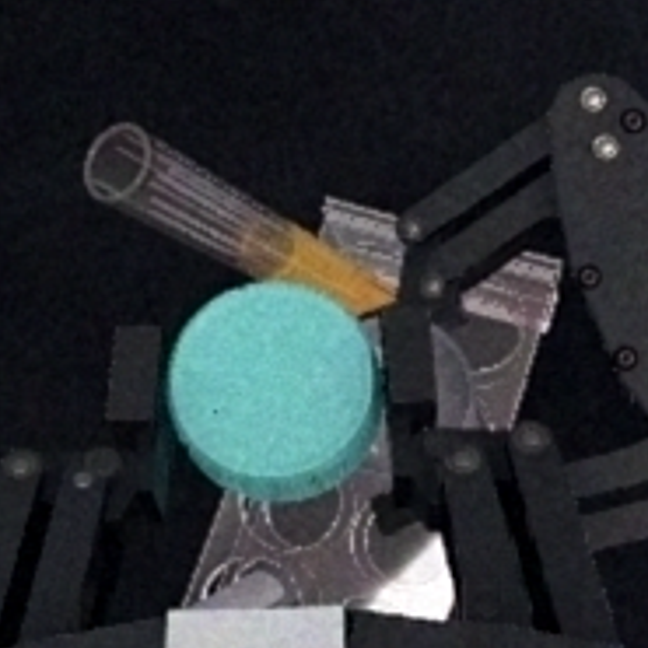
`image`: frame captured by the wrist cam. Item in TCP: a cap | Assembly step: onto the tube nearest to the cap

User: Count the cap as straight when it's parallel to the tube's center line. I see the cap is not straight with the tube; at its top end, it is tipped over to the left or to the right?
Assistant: It is tipped to the right.
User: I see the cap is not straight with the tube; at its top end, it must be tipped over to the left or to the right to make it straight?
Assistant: It must be tipped to the left.
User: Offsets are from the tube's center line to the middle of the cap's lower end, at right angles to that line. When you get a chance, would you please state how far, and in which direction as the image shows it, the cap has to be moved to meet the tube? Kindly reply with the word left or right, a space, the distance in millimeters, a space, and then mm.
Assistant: right 17.9 mm
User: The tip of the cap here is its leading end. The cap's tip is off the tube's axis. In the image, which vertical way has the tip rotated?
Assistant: Down
